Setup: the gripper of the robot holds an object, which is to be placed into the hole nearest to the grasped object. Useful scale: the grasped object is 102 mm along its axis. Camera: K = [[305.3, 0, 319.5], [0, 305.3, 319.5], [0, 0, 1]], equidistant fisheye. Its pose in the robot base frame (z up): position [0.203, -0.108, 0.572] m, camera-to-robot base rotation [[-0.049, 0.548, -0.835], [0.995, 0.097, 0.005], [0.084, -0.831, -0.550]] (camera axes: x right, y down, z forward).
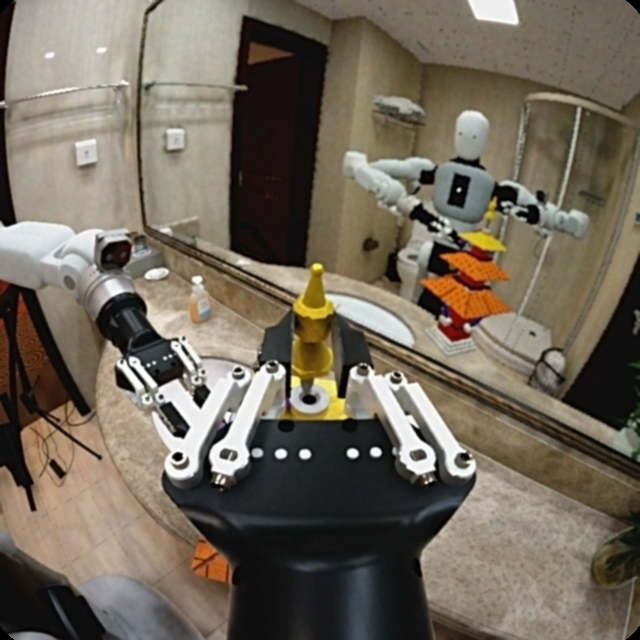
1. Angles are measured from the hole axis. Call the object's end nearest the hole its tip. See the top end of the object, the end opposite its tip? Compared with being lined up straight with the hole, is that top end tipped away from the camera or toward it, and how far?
Toward the camera, 4 degrees.

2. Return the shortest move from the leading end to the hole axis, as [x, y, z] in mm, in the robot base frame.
[0.1, 2.9, 0.0]

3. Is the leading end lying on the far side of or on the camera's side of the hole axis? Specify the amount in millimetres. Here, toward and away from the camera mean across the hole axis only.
0.1 mm to the far side

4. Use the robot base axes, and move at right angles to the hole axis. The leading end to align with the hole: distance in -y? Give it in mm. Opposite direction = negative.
-2.9

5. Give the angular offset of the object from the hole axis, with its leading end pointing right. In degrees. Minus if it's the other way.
0

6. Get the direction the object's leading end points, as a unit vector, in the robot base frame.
[-0.07, -0.01, -1.00]
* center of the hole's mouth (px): (309, 397)
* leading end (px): (306, 393)
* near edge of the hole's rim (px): (309, 404)
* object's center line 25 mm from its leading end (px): (308, 369)
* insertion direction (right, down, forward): [-0.08, 0.83, 0.55]
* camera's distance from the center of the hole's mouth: 22.4 cm
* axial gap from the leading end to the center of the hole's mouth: 3.8 mm
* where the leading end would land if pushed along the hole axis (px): (305, 396)
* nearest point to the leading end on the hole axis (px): (310, 393)
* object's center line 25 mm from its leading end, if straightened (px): (308, 367)
